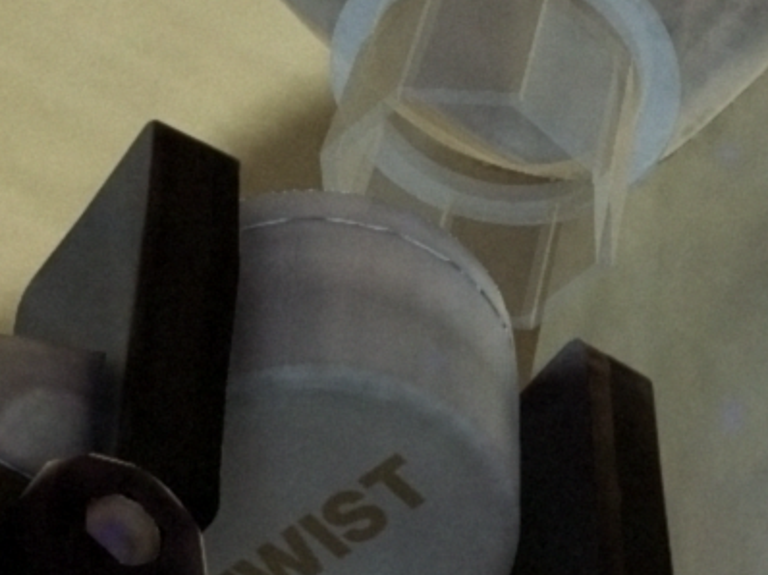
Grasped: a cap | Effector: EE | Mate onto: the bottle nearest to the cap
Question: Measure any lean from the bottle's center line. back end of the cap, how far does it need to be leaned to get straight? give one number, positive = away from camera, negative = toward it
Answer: +6°
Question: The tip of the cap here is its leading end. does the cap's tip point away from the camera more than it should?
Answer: yes
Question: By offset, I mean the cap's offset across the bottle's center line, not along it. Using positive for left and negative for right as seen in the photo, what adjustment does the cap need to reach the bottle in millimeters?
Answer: -9 mm
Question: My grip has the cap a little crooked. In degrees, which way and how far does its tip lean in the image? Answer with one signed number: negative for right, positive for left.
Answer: 12°
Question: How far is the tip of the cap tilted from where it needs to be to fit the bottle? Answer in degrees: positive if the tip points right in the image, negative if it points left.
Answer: -12°
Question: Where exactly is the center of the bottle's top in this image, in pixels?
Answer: [465, 211]
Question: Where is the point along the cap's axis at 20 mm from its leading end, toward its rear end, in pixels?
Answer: [313, 531]
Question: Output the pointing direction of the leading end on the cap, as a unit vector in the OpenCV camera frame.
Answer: [-0.02, -0.46, 0.89]
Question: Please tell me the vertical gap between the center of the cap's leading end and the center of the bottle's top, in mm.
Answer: 23 mm
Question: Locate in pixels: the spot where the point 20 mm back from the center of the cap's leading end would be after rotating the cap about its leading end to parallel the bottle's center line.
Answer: [249, 538]
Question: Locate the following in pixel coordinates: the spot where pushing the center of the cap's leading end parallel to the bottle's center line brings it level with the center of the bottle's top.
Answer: [366, 192]
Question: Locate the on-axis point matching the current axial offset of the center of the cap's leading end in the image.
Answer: [418, 381]
